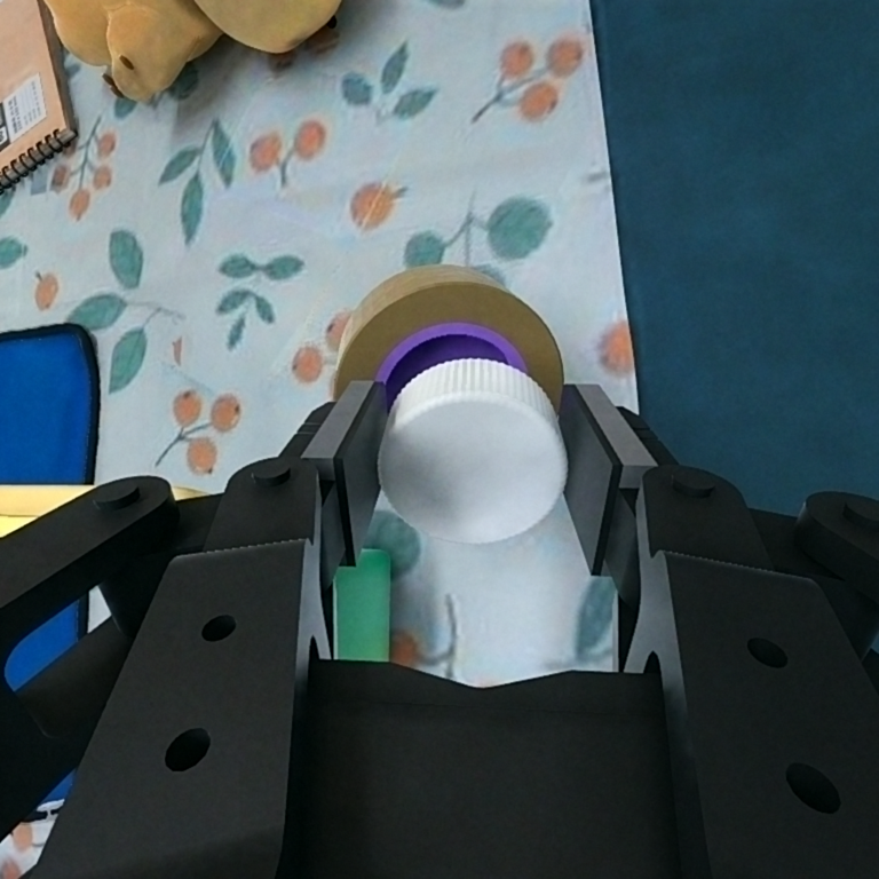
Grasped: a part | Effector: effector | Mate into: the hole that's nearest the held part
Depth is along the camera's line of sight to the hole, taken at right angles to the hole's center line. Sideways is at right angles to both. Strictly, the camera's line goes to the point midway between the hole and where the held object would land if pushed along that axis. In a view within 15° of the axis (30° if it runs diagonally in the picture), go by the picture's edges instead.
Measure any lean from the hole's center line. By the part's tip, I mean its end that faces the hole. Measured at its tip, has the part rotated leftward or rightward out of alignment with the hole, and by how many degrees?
Rightward, 11.9°
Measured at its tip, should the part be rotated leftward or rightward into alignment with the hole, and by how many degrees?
Leftward, 11.9°
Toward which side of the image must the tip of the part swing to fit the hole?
Left
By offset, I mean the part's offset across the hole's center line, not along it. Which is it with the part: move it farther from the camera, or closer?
Move it farther from the camera, 4 mm.
